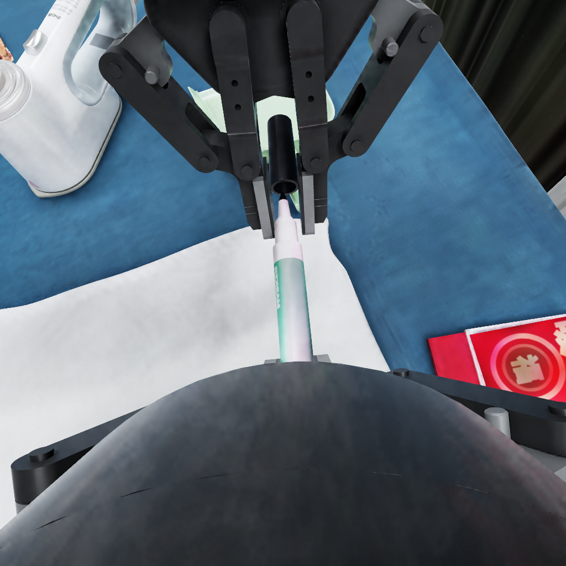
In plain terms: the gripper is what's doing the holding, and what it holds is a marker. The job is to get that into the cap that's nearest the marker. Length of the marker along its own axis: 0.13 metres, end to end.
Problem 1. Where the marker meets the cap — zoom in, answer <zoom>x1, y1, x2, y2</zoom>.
<zoom>240, 150, 340, 250</zoom>
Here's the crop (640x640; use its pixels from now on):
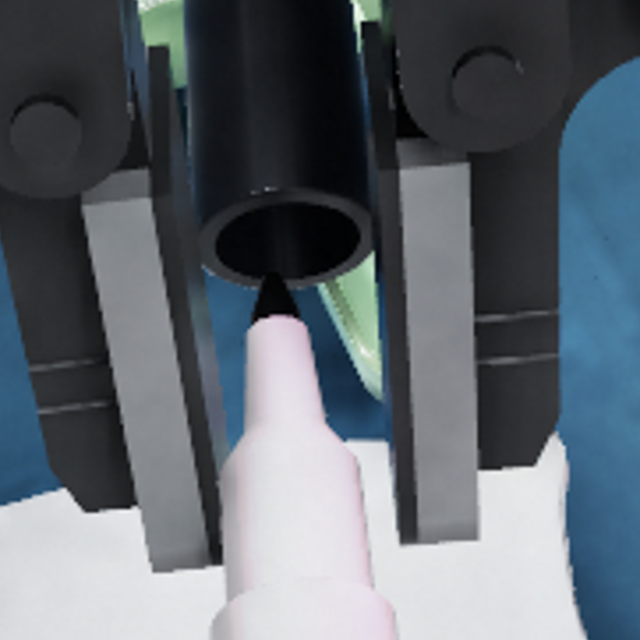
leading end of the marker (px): (272, 277)
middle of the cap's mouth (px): (287, 242)
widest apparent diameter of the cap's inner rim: 146 px
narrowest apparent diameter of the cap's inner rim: 77 px
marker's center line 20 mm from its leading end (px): (289, 476)
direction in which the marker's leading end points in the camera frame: [-0.07, -0.90, 0.43]
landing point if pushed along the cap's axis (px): (270, 246)
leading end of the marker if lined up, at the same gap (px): (290, 273)
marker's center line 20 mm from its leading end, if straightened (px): (290, 491)

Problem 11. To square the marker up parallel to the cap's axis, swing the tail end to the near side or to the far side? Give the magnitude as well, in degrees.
7° to the far side

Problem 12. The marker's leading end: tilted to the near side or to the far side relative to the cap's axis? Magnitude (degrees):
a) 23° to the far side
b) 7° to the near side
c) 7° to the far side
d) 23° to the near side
c

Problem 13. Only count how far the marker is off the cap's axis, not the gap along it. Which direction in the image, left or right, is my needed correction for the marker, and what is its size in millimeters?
Right, 1.5 mm

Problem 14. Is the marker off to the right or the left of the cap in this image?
The left
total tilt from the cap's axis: 7°
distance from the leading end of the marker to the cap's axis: 1.6 mm
